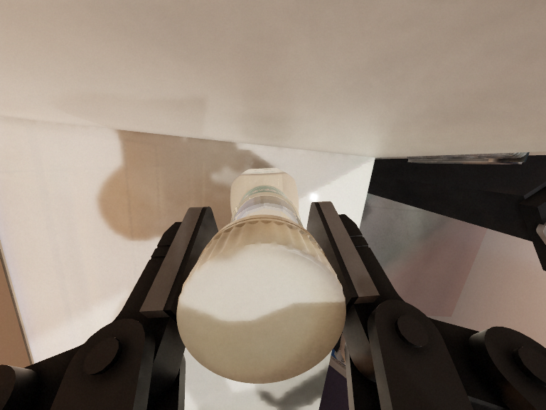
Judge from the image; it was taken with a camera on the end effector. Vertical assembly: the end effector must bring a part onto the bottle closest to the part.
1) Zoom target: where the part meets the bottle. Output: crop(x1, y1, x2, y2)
crop(180, 150, 380, 350)
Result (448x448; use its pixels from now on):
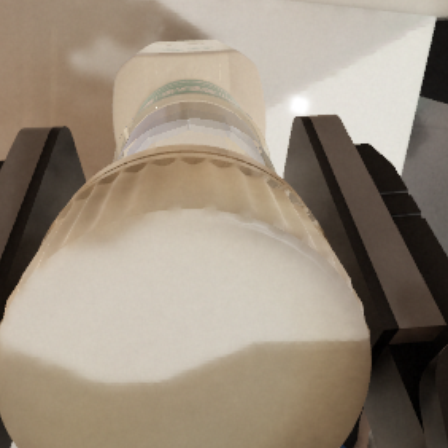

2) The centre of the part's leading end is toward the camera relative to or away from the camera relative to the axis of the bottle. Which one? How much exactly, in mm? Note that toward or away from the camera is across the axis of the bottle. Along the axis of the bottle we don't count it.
1.7 mm toward
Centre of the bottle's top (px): [194, 202]
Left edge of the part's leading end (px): [48, 282]
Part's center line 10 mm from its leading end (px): [187, 323]
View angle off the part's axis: 34°
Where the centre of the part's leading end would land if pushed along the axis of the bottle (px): [186, 195]
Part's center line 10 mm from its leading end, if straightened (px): [188, 324]
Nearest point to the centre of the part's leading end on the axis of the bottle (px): [199, 284]
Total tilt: 1°
